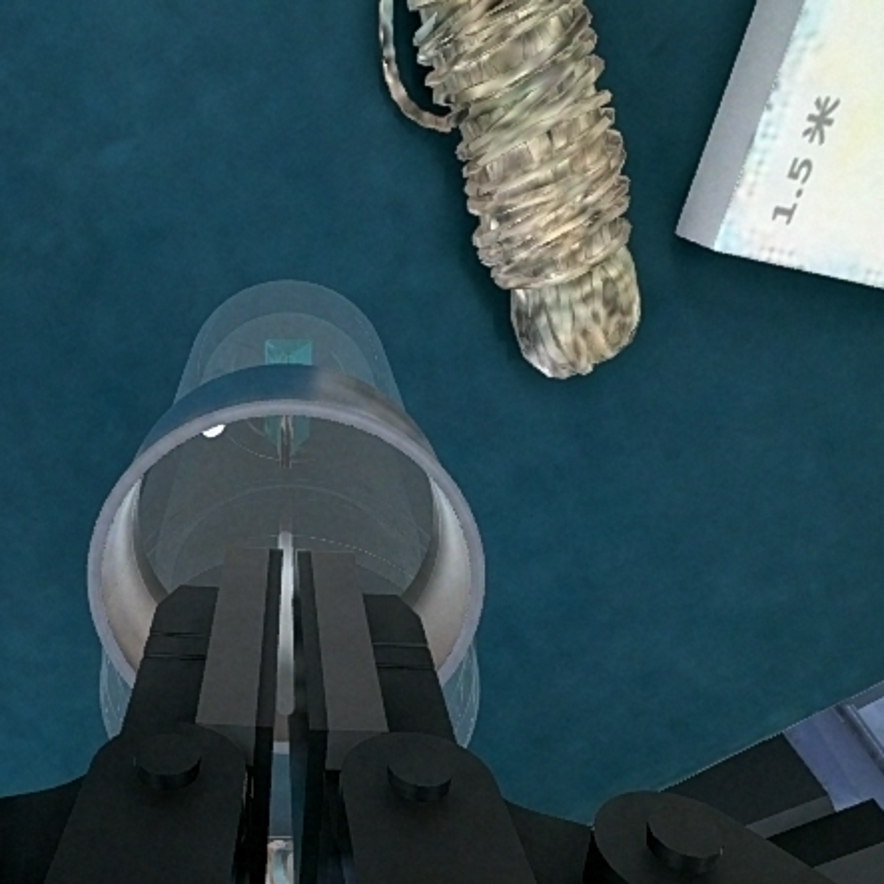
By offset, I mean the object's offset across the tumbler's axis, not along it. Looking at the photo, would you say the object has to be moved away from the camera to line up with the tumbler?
Yes
